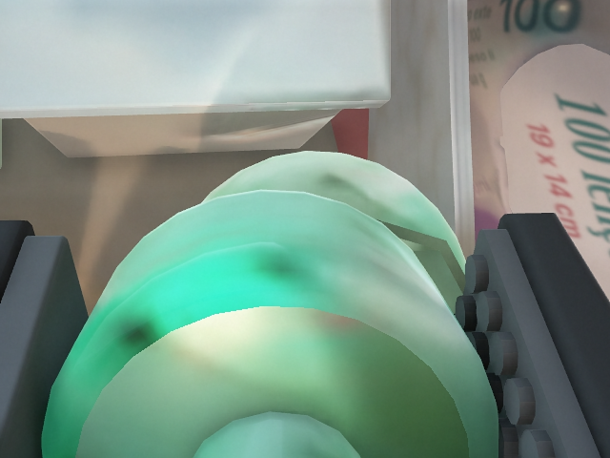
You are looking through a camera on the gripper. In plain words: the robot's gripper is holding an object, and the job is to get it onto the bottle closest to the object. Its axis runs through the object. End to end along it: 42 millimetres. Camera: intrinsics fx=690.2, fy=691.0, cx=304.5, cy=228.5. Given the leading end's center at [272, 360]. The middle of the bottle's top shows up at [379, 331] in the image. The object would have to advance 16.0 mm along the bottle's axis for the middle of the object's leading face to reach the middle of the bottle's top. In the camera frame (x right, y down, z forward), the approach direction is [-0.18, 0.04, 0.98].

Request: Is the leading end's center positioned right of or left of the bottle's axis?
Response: left

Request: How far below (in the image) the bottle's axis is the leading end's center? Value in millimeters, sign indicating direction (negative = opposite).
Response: 1

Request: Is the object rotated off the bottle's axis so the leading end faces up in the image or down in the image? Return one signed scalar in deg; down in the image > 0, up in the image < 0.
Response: -20.3
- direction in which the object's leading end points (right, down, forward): [-0.06, -0.31, 0.95]
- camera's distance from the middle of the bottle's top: 8.5 cm
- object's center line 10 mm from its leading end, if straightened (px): [288, 378]
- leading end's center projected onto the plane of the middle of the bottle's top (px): [254, 339]
